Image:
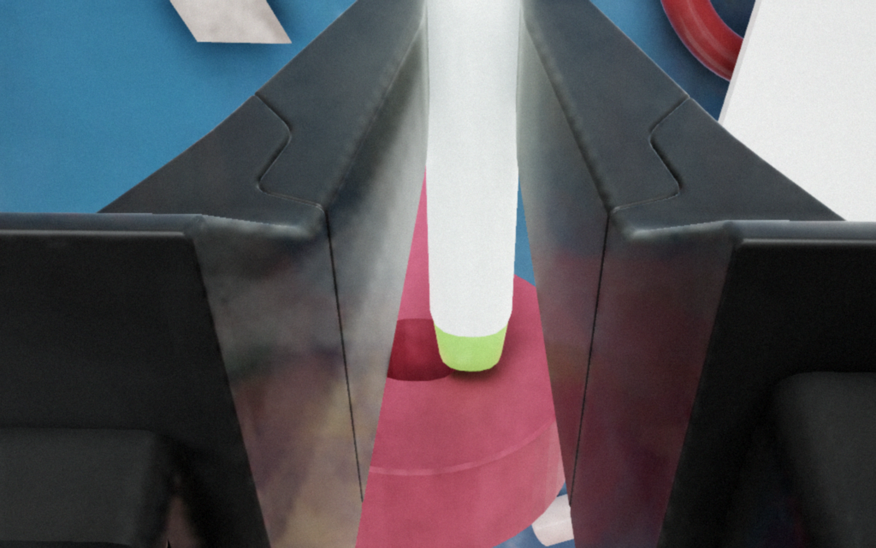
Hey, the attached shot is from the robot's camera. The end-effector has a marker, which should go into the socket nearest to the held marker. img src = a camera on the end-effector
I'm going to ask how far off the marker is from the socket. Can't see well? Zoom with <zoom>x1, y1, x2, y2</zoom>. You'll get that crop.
<zoom>270, 90, 720, 540</zoom>
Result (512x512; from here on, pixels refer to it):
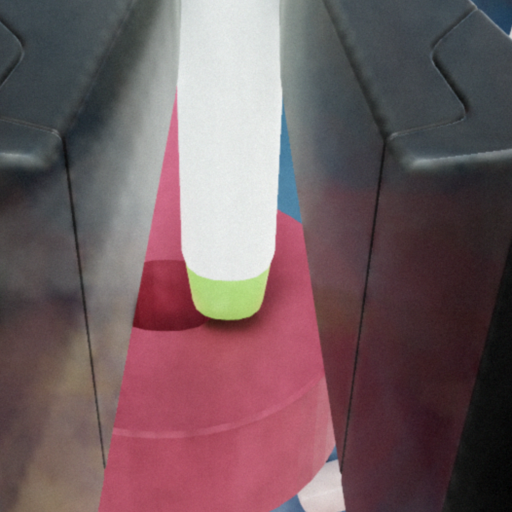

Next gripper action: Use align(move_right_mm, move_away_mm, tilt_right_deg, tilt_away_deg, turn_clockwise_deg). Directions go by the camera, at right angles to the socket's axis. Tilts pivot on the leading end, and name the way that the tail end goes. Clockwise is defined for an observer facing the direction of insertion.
align(-8.1, 4.0, 0, 9, 0)

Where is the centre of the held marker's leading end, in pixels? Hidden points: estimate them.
[227, 296]

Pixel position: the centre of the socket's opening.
[166, 294]

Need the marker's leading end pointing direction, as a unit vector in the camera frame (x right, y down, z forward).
[0.02, 0.69, 0.72]

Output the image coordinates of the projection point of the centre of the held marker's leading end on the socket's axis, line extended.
[165, 277]

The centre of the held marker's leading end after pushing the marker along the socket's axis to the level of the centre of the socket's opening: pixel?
[227, 313]
